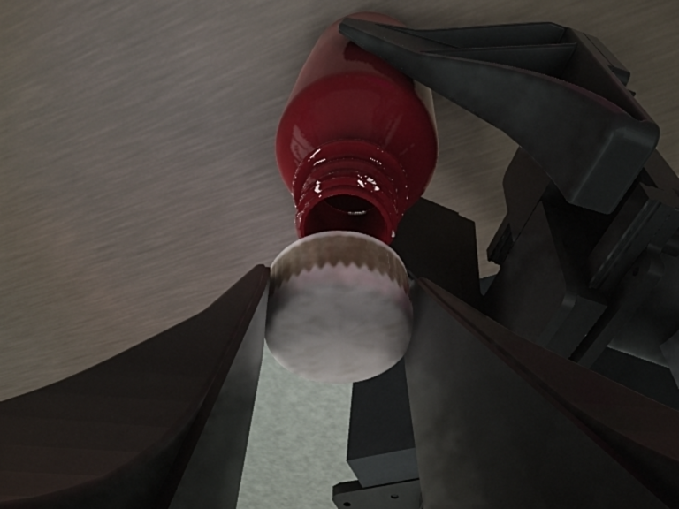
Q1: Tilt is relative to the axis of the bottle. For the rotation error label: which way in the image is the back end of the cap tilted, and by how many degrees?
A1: Right, 7.1°

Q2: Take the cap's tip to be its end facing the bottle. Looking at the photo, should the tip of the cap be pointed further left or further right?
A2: It should be pointed further right.

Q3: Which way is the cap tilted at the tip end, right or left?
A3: Left

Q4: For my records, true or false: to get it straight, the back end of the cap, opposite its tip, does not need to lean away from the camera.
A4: True

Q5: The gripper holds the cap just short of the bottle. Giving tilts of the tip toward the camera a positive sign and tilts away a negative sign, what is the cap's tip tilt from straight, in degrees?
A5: +4.1°

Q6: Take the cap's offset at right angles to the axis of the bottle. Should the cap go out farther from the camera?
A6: Yes

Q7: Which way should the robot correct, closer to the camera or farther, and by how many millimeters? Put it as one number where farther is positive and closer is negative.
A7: +4.1 mm
